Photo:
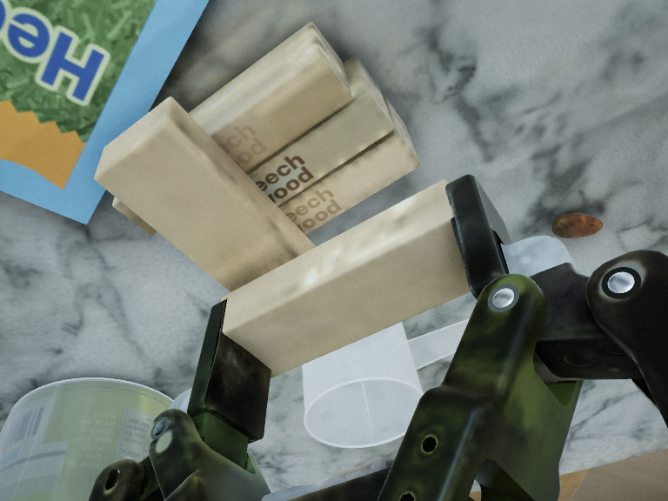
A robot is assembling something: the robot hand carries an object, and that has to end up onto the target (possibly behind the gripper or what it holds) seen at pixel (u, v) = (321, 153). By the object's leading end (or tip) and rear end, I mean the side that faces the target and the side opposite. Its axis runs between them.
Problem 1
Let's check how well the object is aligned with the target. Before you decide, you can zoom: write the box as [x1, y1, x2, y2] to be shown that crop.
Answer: [180, 100, 560, 480]
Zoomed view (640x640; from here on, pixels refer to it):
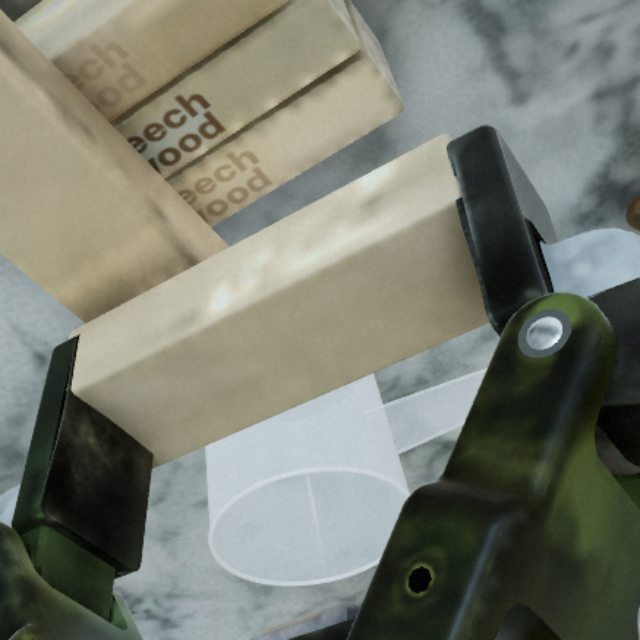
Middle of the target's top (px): [237, 89]
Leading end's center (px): [282, 285]
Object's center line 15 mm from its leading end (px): [283, 353]
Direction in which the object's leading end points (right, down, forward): [0.01, -0.69, 0.73]
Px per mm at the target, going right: 5.9
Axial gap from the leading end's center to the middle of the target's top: 23 mm
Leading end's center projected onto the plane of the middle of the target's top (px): [266, 198]
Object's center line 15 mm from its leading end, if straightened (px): [295, 351]

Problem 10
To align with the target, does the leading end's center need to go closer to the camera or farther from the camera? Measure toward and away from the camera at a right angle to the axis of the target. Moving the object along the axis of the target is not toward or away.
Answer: Closer

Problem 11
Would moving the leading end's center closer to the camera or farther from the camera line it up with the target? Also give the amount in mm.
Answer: Closer, 24 mm

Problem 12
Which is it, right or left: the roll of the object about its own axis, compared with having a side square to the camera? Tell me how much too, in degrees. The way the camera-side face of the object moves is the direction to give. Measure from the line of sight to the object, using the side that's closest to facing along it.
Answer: Left, 34°

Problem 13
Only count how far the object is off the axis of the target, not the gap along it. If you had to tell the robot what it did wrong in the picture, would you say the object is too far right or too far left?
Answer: I'd say it's too far right.

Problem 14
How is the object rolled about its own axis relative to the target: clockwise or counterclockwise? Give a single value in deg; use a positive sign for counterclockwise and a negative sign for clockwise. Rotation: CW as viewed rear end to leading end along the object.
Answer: 1

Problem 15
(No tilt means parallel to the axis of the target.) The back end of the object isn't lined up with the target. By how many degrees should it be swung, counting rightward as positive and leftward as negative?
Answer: +7°

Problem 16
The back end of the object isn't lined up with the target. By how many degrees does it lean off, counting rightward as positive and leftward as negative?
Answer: -7°
